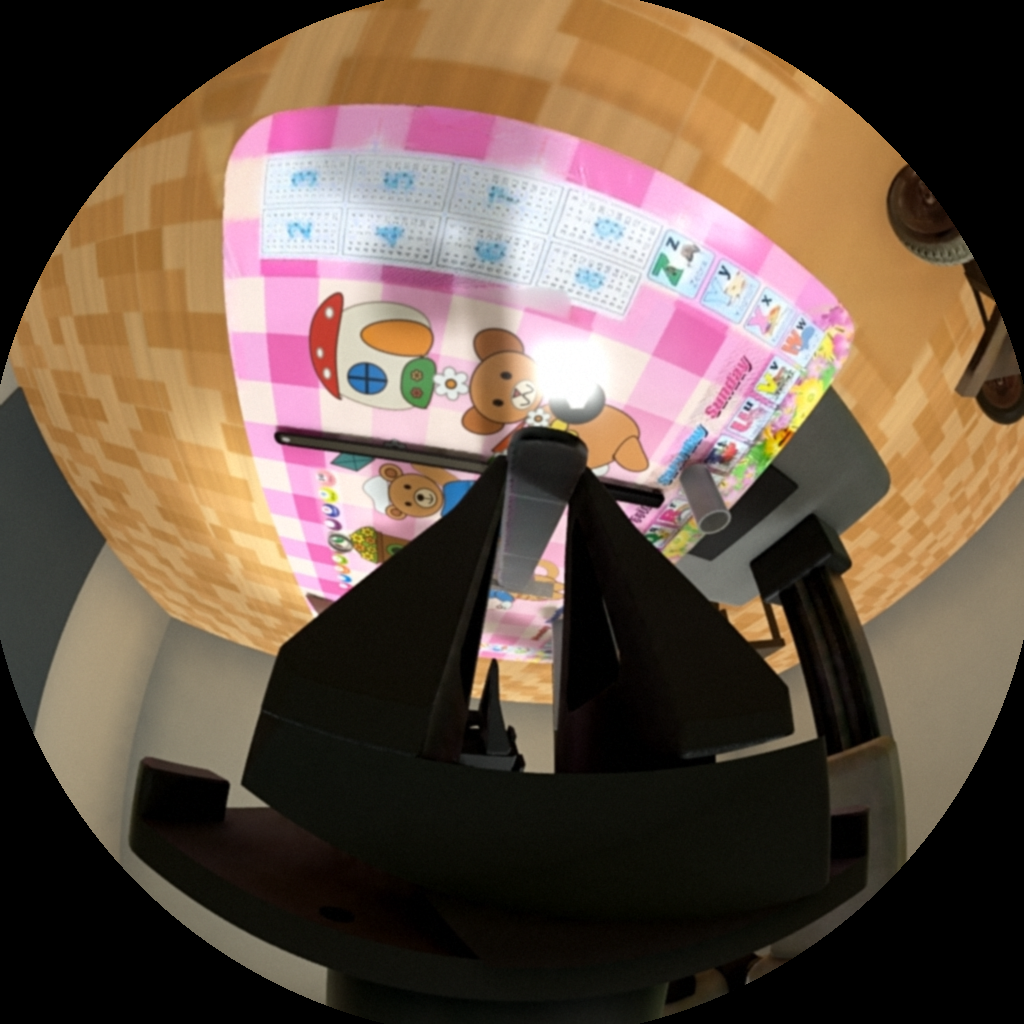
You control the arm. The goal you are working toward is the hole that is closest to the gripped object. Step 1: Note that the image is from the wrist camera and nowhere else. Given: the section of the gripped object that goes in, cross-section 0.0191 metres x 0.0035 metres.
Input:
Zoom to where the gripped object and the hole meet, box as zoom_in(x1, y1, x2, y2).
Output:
zoom_in(480, 550, 580, 650)
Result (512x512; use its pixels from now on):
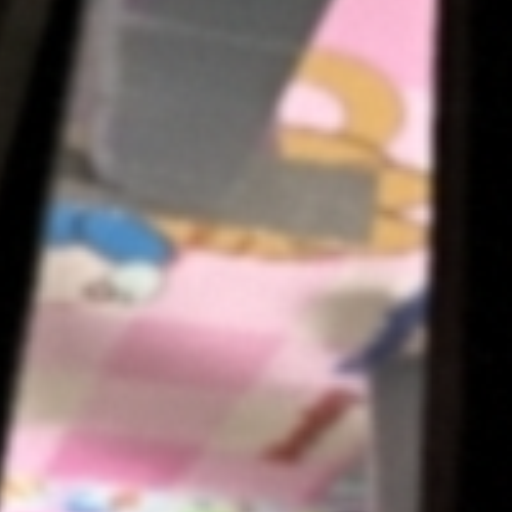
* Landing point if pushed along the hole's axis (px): (157, 183)
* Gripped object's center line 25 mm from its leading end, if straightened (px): (204, 186)

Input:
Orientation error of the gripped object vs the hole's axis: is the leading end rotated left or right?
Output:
Right

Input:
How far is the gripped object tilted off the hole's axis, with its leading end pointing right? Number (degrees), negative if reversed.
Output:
9
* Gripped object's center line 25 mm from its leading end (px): (170, 146)
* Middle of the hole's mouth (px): (126, 173)
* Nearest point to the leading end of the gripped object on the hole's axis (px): (129, 173)

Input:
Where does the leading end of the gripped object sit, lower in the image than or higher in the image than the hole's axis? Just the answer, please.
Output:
Lower
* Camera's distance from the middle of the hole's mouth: 25.4 cm

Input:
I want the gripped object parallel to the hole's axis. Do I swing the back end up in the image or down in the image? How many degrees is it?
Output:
11 degrees down

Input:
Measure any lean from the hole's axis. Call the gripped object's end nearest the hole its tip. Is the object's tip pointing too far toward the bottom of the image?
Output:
Yes
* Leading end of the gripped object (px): (160, 183)
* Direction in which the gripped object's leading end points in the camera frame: [-0.05, 0.38, 0.92]
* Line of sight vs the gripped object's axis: 11 degrees

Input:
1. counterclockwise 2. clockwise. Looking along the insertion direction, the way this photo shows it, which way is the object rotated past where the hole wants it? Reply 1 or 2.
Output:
2

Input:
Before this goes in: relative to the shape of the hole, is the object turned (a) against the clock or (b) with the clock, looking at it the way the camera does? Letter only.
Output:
b
